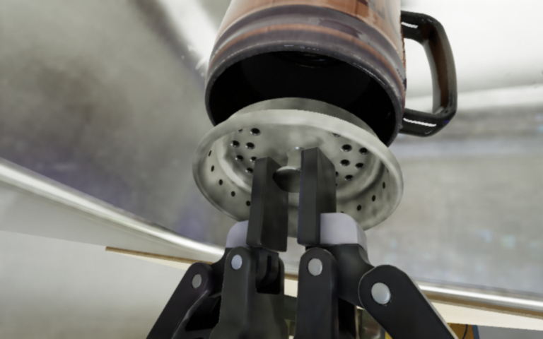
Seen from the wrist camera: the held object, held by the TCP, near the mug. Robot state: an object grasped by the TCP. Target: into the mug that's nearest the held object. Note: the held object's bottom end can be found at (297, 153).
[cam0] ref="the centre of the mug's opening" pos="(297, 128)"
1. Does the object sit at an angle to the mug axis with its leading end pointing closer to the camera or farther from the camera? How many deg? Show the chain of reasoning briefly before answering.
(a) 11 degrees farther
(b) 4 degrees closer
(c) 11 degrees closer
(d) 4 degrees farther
Leading end at (297, 153)
20 mm back along its center line: (292, 189)
If it were straight, that would be at (291, 193)
The difference has a component of 3.4 px closer to the camera
At about 0.9 px/mm, that's 3.4 / 0.9 = 3.8 mm
Its rear end leans asin(3.8 / 20) = 11° that way, so its leading end points farther from the camera
=> a
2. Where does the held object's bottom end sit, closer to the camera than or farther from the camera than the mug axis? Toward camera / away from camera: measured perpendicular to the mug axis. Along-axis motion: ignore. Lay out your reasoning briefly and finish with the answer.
Leading end at (297, 153), mug at (297, 128)
Gap along the axis ≈ 9.3 mm
Pushed straight in, it lands at (299, 136)
Its miss has a component of 7.6 px farther from the camera
Scale that way ≈ 1.25 px/mm
Offset = 7.6 / 1.25 = 6.1 mm
=> farther
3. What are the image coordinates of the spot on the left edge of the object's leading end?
(230, 143)
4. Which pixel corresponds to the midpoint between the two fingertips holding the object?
(295, 161)
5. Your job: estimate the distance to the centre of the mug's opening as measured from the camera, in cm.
11.9 cm
